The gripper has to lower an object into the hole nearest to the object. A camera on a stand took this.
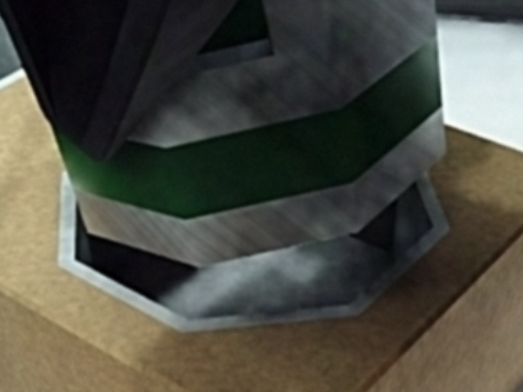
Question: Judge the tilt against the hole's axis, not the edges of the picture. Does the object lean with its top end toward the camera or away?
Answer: away

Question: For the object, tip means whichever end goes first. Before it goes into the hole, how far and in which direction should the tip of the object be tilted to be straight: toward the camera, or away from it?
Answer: 5° away from the camera

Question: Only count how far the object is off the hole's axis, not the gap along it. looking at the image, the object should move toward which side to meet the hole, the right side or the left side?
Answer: the left side

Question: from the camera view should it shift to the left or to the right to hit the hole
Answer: to the left

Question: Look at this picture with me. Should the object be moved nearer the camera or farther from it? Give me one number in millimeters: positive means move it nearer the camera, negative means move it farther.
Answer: -2.2 mm

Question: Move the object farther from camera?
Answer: Yes

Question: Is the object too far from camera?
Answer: No

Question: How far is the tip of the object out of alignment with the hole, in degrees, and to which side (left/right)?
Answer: 9 degrees, right

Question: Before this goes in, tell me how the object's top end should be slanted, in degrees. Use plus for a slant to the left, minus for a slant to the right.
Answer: -9°

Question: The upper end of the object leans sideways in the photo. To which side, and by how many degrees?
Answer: Left, 9°
